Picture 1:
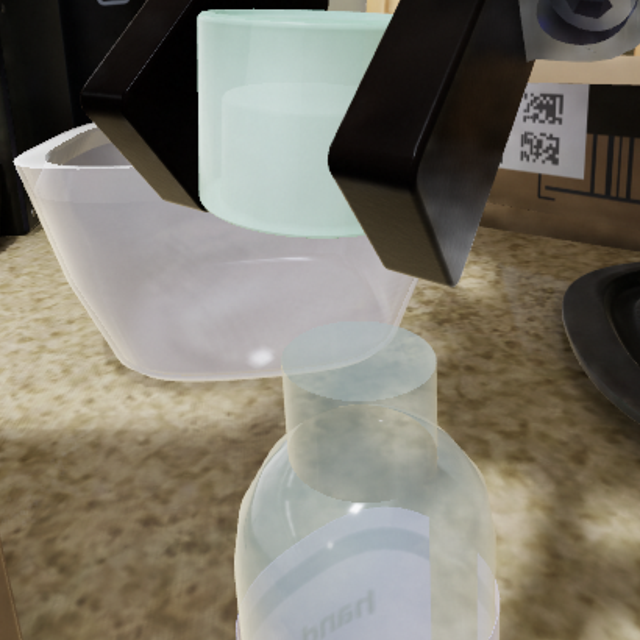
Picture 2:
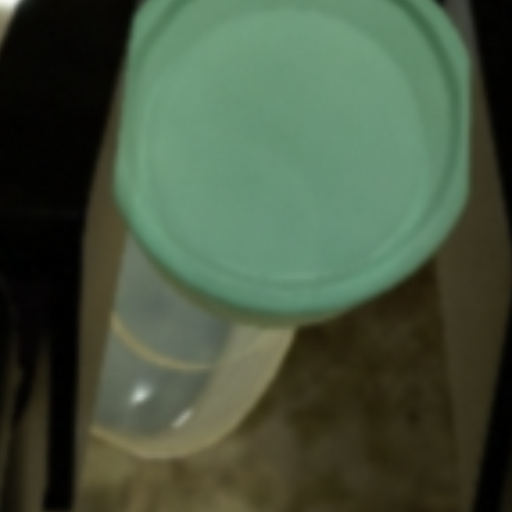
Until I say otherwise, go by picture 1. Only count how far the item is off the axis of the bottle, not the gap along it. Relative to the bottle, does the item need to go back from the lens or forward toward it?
Back from the lens, 2.7 mm.
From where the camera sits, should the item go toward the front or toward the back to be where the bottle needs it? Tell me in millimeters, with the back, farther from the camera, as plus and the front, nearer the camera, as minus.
+2.7 mm
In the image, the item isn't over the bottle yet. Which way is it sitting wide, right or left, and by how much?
Left, 4.9 mm
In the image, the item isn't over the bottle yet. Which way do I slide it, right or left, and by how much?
Right, 4.9 mm
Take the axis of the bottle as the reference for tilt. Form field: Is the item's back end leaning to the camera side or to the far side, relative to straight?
The back end leans 2° to the camera side.
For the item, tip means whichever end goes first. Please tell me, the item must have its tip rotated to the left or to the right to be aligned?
To the right.
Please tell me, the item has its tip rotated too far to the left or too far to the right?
Too far to the left.
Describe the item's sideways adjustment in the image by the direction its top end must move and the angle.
Left, 6°
